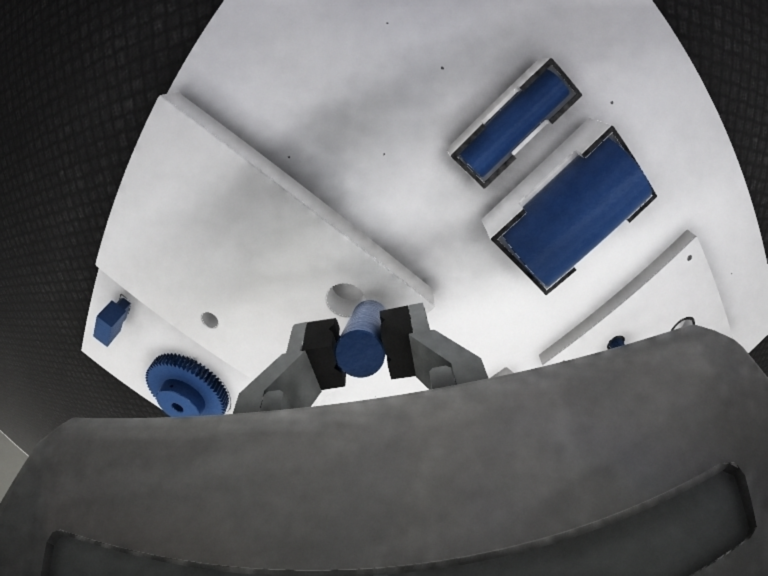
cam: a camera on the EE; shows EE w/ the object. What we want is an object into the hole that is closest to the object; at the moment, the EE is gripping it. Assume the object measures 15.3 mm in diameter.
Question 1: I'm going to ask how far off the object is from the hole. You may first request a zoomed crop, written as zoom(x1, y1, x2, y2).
zoom(260, 230, 490, 460)
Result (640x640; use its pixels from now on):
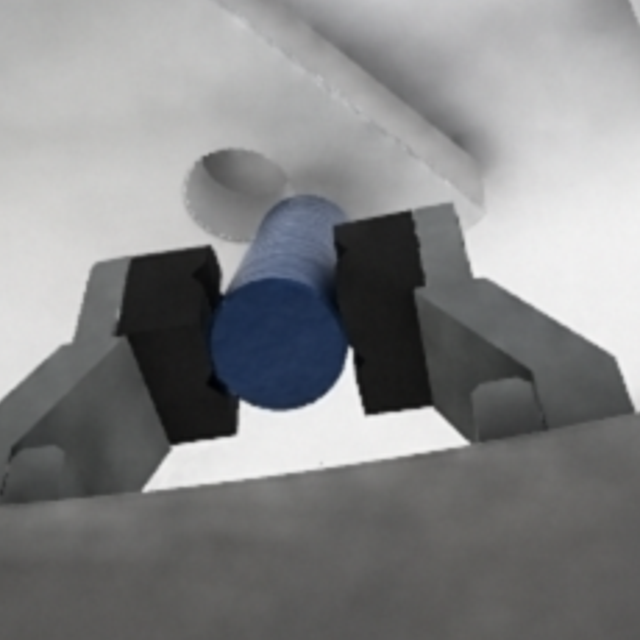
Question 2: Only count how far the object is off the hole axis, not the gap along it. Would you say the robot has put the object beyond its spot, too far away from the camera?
Yes
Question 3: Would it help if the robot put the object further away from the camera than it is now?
No
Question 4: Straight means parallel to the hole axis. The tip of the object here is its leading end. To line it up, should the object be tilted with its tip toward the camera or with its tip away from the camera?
Tilt it 23° with its tip toward the camera.
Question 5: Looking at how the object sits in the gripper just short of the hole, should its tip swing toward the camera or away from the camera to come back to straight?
Its tip should swing 23° toward the camera.
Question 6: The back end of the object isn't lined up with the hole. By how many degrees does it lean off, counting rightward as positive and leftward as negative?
-3°
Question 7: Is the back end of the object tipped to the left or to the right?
left
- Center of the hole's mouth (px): x=238, y=197
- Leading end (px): x=306, y=243
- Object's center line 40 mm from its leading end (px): x=283, y=322
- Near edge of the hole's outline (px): x=245, y=151
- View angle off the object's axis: 14°
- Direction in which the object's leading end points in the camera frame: [0.03, -0.15, 0.99]
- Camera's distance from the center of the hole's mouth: 16.5 cm
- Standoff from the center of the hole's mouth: 6.9 mm
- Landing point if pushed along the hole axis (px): x=310, y=217
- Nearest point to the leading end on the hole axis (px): x=232, y=223
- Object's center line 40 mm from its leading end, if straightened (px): x=281, y=435
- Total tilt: 23°
